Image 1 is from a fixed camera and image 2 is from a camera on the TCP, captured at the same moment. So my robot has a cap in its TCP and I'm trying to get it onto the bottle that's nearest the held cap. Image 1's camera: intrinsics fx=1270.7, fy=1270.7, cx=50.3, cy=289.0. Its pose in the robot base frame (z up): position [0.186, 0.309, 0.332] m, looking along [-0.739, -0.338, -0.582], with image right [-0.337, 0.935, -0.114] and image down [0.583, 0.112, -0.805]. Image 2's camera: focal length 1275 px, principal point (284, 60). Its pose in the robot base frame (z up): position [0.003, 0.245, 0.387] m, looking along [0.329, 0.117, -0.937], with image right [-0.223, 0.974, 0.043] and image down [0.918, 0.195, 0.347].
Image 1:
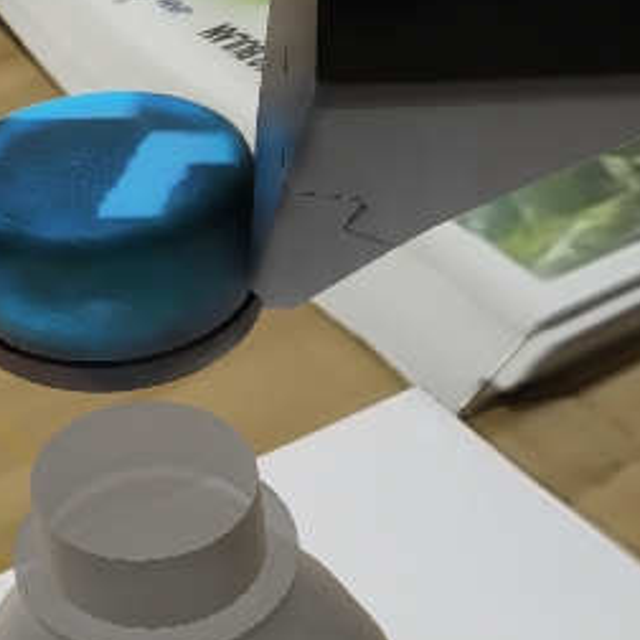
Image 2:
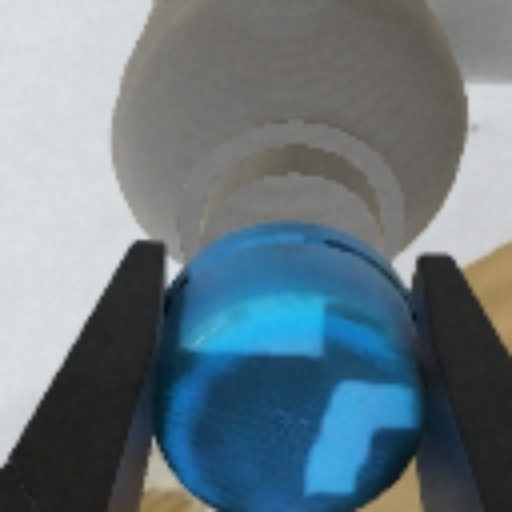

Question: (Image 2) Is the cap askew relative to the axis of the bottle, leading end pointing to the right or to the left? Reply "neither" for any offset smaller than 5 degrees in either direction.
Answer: neither
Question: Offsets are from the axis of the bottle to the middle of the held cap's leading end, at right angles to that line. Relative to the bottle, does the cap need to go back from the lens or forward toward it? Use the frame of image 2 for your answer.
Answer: Back from the lens, 2.6 mm.
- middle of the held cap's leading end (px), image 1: (111, 292)
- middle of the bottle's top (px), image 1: (143, 474)
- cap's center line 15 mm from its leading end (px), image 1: (97, 170)
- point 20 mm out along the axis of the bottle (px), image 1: (129, 337)
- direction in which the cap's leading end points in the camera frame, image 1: [0.12, 0.80, 0.59]
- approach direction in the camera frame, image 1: [0.11, 0.80, 0.58]
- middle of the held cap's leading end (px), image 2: (286, 338)
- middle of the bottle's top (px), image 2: (291, 257)
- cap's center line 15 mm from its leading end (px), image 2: (292, 413)
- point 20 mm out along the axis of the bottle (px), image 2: (299, 335)
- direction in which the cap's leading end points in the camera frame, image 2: [-0.04, -0.36, 0.93]
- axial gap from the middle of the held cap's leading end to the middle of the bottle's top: 24.2 mm
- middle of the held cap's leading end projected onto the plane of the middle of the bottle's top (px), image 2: (278, 242)
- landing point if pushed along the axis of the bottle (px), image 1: (129, 459)
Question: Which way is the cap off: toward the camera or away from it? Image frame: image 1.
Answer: Away from the camera, 2.6 mm.
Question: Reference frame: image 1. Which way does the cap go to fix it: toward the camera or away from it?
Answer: Toward the camera, 2.6 mm.
